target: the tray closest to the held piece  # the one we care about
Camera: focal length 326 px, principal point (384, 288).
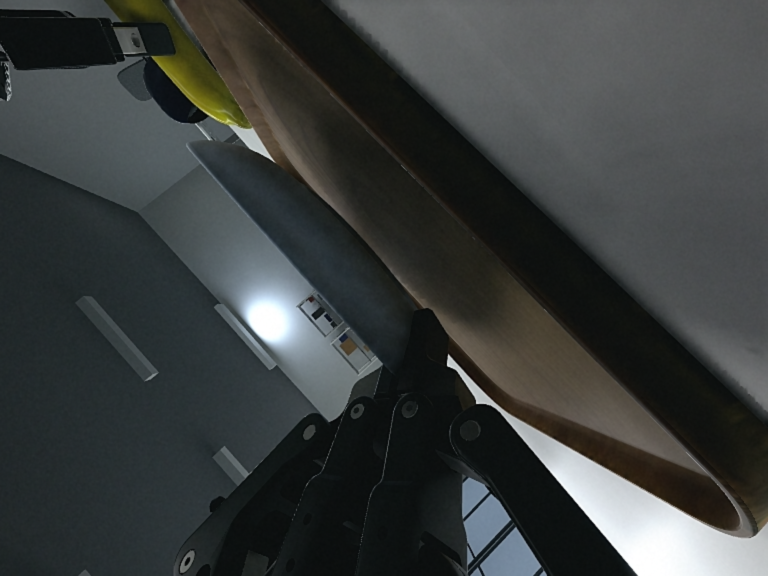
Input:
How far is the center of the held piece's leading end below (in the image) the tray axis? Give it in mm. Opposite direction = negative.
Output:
0.3
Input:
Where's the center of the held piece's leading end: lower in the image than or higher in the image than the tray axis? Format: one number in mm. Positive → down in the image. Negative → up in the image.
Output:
0.3
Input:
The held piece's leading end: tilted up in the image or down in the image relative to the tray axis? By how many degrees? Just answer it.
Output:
1 degree up
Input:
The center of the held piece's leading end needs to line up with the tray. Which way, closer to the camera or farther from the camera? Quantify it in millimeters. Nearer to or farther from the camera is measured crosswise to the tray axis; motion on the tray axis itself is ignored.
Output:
Hard to tell from this view: somewhere between 10.0 mm closer and 4.0 mm farther. I'd look again from closer, or from another side.
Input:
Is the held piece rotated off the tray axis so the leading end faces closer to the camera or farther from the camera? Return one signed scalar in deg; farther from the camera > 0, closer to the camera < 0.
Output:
2
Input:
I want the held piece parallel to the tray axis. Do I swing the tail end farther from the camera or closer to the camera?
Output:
farther
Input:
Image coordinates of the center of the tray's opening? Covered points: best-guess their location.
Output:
(376, 245)
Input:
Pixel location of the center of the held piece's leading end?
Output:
(359, 261)
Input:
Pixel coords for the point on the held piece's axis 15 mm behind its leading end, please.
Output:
(340, 277)
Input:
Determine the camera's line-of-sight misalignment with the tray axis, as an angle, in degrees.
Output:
80
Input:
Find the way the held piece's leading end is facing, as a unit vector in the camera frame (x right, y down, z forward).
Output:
[0.73, -0.67, 0.14]
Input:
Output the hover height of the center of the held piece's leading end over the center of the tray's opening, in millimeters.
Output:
14.0
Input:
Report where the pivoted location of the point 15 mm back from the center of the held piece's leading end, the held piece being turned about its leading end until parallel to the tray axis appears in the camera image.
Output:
(340, 277)
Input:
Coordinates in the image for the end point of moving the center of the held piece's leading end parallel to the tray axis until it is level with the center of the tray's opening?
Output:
(376, 246)
